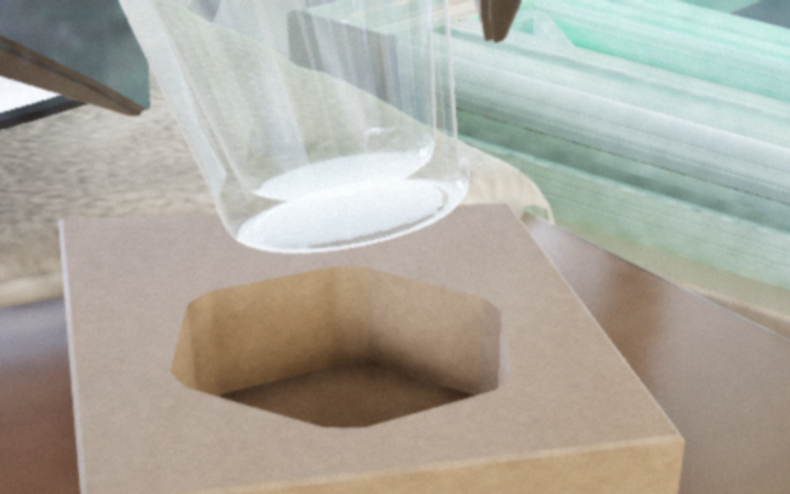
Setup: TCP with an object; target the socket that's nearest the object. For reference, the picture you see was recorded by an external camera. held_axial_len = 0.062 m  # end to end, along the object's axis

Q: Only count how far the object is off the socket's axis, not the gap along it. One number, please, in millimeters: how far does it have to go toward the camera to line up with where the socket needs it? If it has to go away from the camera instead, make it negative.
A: +31 mm
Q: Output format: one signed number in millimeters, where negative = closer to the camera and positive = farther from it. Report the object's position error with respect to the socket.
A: 31
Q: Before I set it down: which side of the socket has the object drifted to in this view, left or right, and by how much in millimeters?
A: Right, 1 millimeter
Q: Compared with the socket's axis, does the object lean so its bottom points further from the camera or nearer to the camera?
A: nearer
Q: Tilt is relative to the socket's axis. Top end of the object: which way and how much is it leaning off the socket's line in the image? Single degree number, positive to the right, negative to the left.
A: -12°
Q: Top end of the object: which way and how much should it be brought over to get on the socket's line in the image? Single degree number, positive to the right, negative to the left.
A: 12°
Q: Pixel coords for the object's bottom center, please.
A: (352, 213)
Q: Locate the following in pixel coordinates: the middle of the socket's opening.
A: (348, 338)
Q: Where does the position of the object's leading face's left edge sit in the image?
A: (230, 234)
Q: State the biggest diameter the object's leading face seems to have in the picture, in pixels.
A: 243 px
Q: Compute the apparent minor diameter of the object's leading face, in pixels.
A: 70 px
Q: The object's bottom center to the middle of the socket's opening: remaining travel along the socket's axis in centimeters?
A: 0.5 cm
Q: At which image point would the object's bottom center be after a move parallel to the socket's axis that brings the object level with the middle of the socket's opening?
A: (353, 245)
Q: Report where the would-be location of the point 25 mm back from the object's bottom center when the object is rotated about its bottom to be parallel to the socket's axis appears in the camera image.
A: (347, 44)
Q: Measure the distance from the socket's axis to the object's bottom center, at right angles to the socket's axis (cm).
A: 3.1 cm
